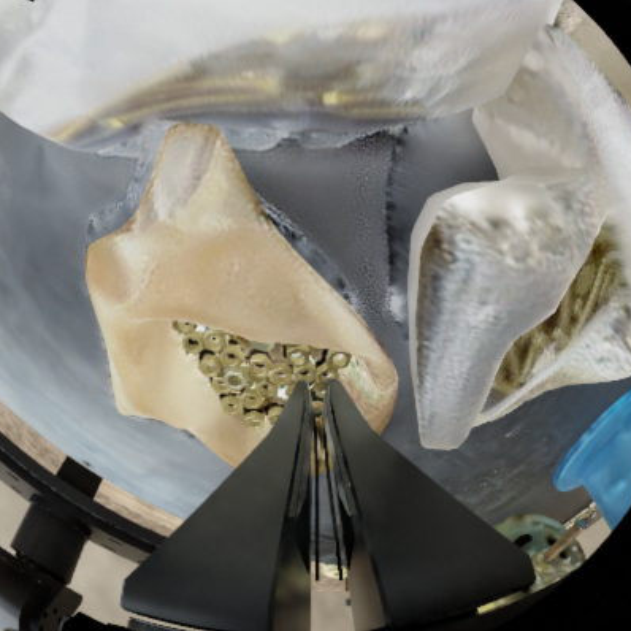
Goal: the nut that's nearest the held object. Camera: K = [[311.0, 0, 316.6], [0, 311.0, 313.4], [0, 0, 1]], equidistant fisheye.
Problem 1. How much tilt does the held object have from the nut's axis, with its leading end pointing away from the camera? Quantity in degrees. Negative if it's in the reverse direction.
10
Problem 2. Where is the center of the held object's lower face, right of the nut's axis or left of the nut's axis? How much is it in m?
right, 0.0180 m
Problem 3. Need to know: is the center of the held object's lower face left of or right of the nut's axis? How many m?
right, 0.0180 m
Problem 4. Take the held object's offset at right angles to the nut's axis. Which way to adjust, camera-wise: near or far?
Far.
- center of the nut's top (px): (266, 390)
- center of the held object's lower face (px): (316, 401)
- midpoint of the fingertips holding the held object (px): (316, 395)
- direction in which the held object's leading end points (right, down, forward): [-0.03, -0.28, 0.96]
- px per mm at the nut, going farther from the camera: 2.0
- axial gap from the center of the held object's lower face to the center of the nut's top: 0.0109 m
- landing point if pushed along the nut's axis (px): (315, 381)
